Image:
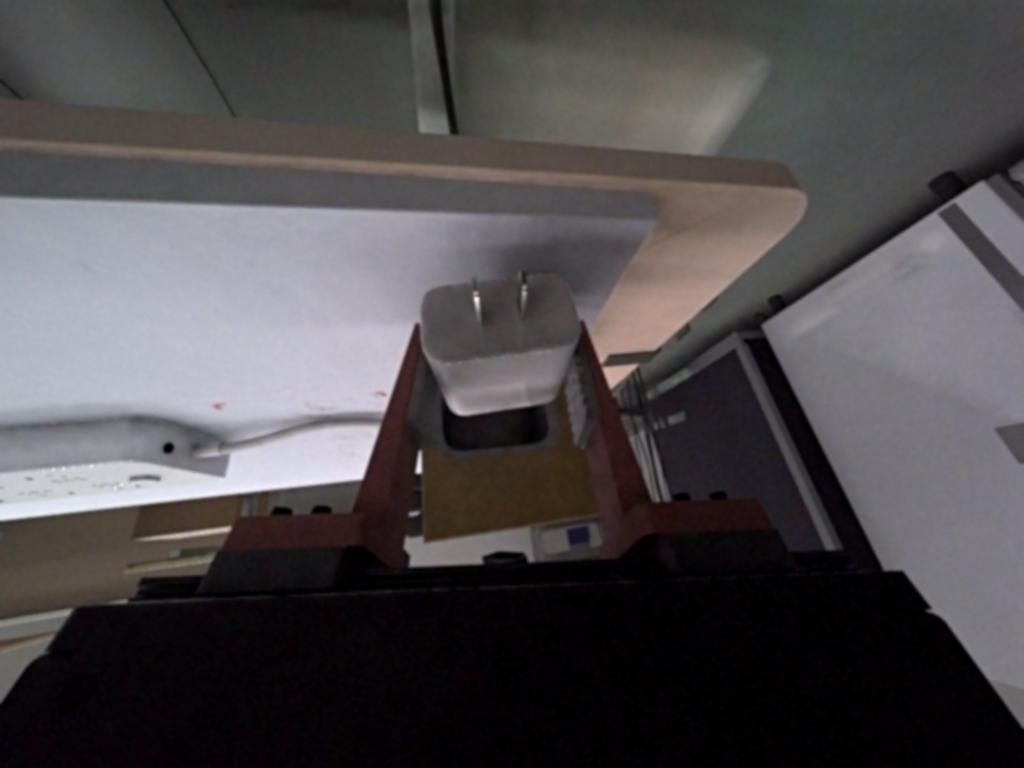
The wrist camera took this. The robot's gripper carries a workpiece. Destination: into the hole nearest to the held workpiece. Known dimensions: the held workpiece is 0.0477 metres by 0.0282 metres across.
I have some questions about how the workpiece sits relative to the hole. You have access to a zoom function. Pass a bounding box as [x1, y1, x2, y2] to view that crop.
[420, 240, 690, 510]
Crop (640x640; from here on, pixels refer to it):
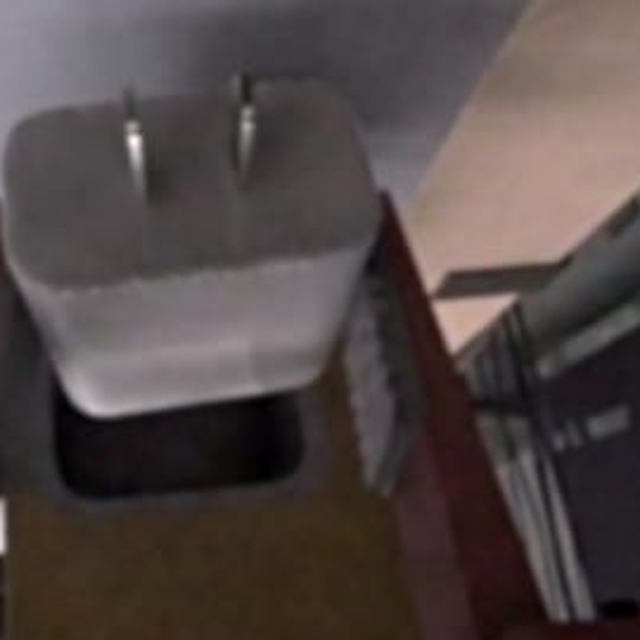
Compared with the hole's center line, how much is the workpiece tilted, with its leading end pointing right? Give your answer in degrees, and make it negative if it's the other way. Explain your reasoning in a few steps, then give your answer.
Leading end at (192, 334)
50 mm back along its center line: (188, 168)
If it were straight, that would be at (253, 173)
The difference has a component of 62.7 px left
At about 7.98 px/mm, that's 62.7 / 7.98 = 7.9 mm
Its tail end leans asin(7.9 / 50) = 9° that way, so its leading end points right
Final answer: 9
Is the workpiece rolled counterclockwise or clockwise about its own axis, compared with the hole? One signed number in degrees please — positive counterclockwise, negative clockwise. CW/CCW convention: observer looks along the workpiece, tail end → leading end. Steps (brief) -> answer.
Across its leading end, its midline runs from (65, 353) to (316, 316)
Matched to the hole, that would run from (65, 350) to (316, 319)
So it's rolled about 1° counterclockwise
Final answer: 1
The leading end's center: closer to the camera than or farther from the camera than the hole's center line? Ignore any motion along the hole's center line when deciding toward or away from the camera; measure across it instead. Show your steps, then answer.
Leading end at (192, 334), hole at (179, 414)
Gap along the axis ≈ 21.7 mm
Pushed straight in, it lands at (176, 376)
Its miss has a component of 34.0 px farther from the camera
Scale that way ≈ 4.51 px/mm
Offset = 34.0 / 4.51 = 7.5 mm
Final answer: Farther
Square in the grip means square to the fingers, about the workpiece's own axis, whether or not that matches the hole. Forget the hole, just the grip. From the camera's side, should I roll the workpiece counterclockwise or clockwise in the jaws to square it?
clockwise
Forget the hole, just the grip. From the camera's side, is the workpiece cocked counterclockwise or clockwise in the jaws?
counterclockwise
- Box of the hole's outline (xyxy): [50, 338, 303, 500]
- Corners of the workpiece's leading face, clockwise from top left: (59, 287), (301, 254), (332, 383), (72, 423)
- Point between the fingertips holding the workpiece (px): (191, 242)
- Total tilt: 10°
